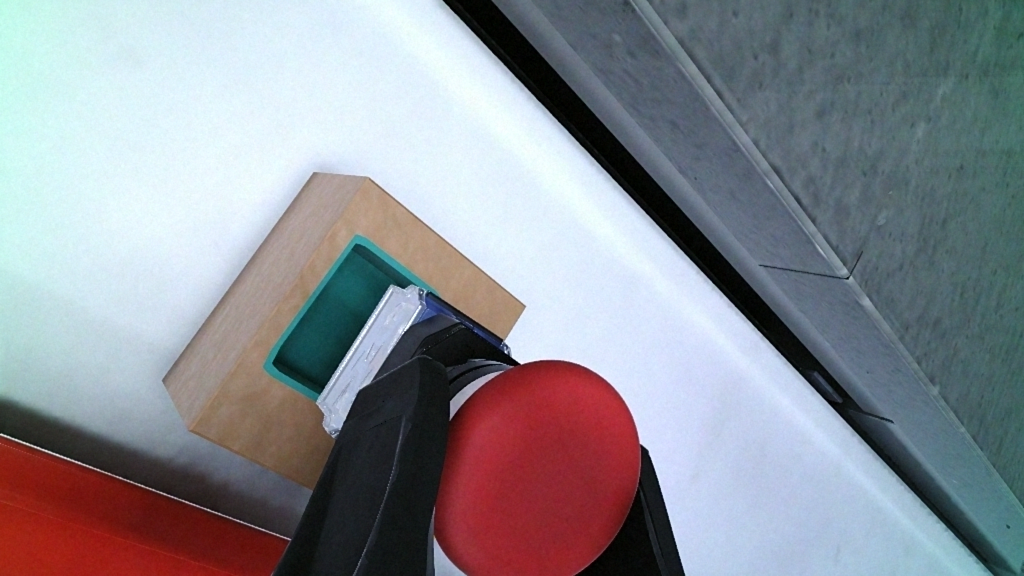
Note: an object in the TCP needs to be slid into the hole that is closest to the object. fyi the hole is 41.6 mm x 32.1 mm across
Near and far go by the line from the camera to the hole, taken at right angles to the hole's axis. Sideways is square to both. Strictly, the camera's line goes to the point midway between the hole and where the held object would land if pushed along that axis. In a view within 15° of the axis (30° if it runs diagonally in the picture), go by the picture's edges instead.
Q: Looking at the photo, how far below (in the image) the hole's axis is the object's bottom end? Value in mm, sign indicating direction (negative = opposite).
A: +3

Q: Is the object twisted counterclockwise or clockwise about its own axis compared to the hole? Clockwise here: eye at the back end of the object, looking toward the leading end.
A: Counterclockwise

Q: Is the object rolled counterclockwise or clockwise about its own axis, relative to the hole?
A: Counterclockwise

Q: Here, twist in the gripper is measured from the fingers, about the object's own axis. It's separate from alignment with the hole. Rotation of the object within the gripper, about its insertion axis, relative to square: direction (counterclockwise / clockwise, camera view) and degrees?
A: clockwise, 6.3°

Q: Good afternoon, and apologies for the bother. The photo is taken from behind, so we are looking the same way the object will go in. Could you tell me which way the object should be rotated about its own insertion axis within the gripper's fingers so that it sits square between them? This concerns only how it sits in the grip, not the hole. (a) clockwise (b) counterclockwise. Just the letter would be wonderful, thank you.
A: b

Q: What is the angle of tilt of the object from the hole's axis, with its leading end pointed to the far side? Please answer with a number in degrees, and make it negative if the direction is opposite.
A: +5.7
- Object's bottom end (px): x=400, y=369
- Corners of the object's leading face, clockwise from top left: x=391, y=283, x=478, y=339, x=409, y=451, x=314, y=402
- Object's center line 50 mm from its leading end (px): x=486, y=436
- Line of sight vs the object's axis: 23.7°
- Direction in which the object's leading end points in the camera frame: [-0.46, -0.15, 0.88]
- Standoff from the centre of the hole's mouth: 34 mm
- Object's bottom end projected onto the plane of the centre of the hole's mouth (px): x=351, y=339
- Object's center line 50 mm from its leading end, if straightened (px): x=511, y=437
